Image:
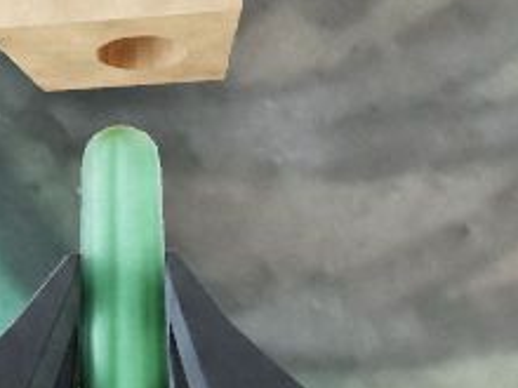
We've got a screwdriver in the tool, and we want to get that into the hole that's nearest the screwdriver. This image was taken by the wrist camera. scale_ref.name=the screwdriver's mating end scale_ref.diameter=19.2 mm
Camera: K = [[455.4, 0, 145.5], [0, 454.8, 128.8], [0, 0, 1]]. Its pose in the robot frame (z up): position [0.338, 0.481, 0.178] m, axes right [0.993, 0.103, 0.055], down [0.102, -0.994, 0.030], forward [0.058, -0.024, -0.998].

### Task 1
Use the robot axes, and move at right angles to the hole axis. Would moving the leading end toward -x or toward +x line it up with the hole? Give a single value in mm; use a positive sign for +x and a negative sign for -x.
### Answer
5.8

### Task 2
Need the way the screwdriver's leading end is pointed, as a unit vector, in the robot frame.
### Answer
[-0.11, 0.92, -0.37]

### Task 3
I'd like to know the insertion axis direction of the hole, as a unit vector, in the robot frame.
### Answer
[-0.13, 0.96, -0.24]

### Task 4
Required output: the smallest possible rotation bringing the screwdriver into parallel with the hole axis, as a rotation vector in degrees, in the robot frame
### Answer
[7, 1, 1]

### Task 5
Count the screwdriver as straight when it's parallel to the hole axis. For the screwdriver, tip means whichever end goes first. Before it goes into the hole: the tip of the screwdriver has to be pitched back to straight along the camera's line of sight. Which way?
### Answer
Toward the lens

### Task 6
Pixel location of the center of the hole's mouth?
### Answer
[141, 54]

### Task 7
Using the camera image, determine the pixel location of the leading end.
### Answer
[120, 129]

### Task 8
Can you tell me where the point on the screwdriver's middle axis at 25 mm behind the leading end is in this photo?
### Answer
[122, 228]

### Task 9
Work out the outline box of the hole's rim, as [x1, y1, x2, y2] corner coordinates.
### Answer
[95, 35, 186, 70]

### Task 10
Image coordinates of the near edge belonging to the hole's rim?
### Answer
[141, 35]

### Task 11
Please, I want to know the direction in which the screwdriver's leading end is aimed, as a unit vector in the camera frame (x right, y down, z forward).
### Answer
[-0.03, -0.94, 0.34]

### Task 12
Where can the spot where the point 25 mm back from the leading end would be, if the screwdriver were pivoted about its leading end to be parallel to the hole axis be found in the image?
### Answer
[123, 229]

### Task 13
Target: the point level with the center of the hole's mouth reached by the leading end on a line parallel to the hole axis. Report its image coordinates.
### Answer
[118, 58]

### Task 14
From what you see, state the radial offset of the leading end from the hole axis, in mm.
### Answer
6.3 mm
